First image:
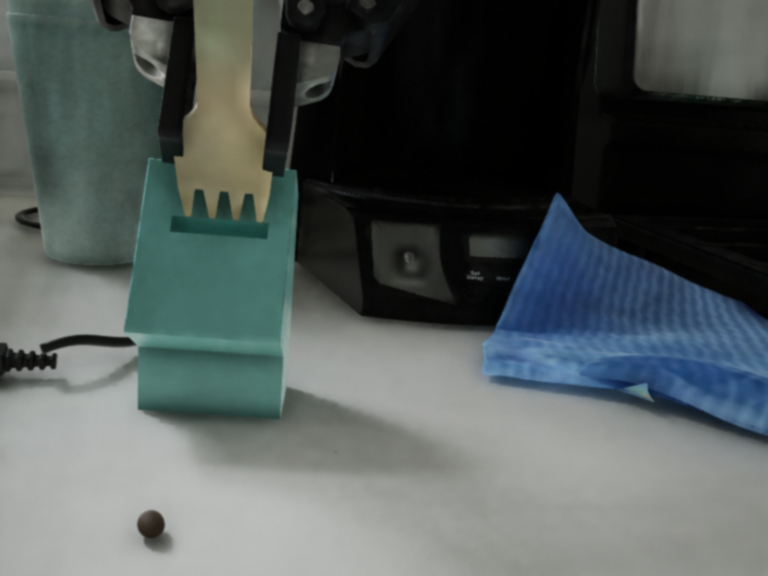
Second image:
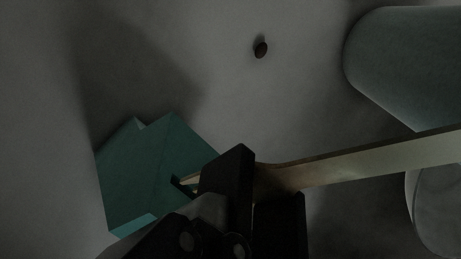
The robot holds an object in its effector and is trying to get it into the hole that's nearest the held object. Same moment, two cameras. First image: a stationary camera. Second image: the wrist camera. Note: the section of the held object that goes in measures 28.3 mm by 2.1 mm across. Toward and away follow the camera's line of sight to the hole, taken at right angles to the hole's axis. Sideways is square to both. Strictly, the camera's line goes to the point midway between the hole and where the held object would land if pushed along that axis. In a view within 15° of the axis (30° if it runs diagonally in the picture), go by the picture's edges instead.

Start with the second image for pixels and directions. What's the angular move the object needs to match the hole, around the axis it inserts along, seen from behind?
2 degrees clockwise

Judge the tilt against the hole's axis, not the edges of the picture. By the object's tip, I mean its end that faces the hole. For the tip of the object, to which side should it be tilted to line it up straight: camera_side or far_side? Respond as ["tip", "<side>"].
["tip", "camera_side"]

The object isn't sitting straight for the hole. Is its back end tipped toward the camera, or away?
Toward

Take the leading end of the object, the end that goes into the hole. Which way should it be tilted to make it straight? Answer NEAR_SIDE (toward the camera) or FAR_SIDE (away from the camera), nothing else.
NEAR_SIDE

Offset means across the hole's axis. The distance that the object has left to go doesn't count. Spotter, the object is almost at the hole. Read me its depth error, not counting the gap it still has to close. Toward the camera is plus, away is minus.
+2.8 mm

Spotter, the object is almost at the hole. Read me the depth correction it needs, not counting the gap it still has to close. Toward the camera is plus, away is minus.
-2.8 mm

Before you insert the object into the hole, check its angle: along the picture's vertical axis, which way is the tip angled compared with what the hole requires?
Up
